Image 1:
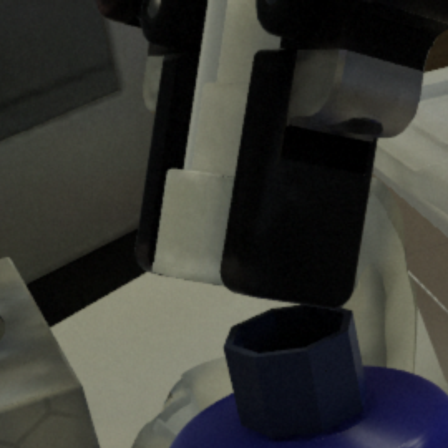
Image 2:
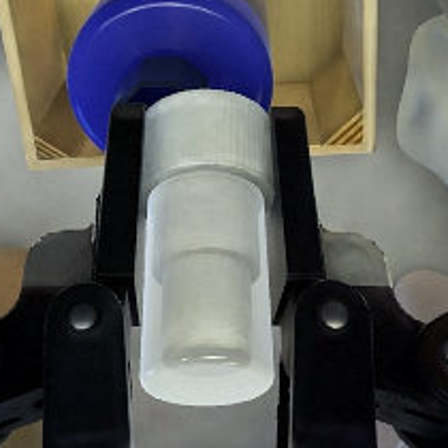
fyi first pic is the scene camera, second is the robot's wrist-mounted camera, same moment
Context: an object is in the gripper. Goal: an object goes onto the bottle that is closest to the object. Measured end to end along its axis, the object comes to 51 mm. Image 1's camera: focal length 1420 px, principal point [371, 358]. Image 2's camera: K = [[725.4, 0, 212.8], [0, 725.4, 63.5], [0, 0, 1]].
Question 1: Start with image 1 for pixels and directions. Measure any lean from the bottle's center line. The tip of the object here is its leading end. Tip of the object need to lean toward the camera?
No
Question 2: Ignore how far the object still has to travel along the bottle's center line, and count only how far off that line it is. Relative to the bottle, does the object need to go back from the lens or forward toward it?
Forward toward the lens, 7.7 mm.
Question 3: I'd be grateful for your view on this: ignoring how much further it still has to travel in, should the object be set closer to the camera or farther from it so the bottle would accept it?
closer
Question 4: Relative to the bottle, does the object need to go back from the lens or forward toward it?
Forward toward the lens, 7.7 mm.
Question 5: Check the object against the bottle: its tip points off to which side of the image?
Left
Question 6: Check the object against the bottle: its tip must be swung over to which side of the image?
Right
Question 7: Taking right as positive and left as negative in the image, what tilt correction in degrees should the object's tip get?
21°
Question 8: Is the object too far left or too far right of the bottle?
left
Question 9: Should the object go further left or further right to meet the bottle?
right
